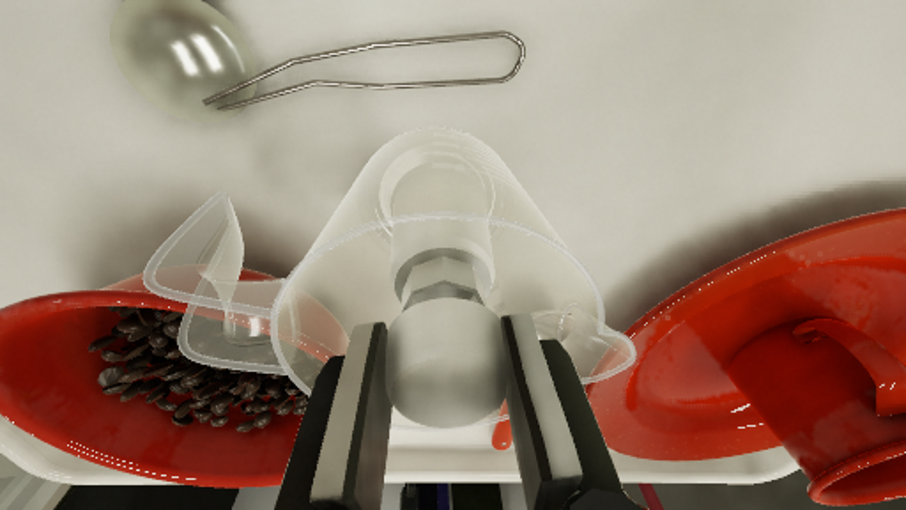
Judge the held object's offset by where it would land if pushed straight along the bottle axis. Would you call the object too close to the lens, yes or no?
Yes

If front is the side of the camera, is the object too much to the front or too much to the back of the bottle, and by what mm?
Too much to the front, 3.0 mm.

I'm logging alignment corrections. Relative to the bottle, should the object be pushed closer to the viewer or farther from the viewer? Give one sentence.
It should be pushed farther from the viewer.

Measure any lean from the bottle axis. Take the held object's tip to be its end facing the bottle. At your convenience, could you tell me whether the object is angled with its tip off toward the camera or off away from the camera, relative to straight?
Away

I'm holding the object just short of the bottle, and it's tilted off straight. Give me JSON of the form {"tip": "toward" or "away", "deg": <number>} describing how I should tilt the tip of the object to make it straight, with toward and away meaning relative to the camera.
{"tip": "toward", "deg": 4}
